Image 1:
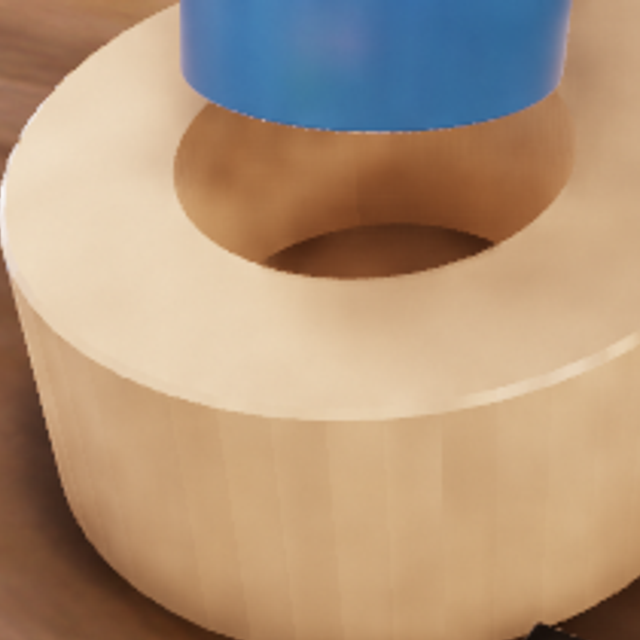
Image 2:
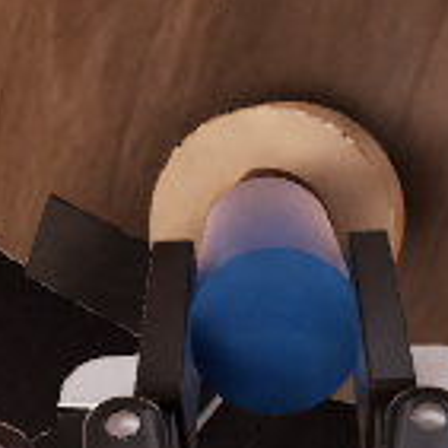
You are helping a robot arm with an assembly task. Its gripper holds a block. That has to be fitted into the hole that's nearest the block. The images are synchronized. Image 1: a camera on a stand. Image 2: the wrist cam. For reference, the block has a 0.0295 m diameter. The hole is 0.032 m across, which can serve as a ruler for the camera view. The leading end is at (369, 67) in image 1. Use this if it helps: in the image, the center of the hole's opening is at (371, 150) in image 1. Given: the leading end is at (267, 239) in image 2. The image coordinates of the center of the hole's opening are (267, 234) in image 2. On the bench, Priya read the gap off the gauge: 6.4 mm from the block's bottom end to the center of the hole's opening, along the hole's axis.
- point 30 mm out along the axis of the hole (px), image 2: (231, 262)
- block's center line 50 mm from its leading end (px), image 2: (274, 315)
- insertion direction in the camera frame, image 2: [0.28, -0.14, 0.95]
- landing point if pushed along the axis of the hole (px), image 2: (274, 234)
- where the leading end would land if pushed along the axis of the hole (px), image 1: (372, 137)

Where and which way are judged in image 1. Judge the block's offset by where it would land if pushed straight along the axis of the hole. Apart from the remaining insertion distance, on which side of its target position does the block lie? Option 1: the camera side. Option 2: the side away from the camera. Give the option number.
2

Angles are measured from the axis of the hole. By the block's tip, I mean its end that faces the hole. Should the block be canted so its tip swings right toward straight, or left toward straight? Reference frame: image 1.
Right

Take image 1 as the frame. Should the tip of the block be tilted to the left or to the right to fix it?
The tip should be tilted to the right.

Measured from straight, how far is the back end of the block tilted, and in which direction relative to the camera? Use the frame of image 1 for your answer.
14.5°, away from the camera

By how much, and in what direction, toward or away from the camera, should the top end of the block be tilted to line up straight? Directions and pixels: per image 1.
14.5° toward the camera
